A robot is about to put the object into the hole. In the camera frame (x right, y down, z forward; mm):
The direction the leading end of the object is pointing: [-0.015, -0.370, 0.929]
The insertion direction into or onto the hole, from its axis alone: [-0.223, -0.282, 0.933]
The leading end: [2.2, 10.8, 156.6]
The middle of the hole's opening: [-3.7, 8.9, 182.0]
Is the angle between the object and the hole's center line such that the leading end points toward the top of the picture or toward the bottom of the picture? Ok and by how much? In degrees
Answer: up, 5 degrees
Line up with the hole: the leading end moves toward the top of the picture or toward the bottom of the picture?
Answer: down
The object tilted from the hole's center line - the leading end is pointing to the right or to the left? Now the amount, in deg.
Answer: right, 12 degrees
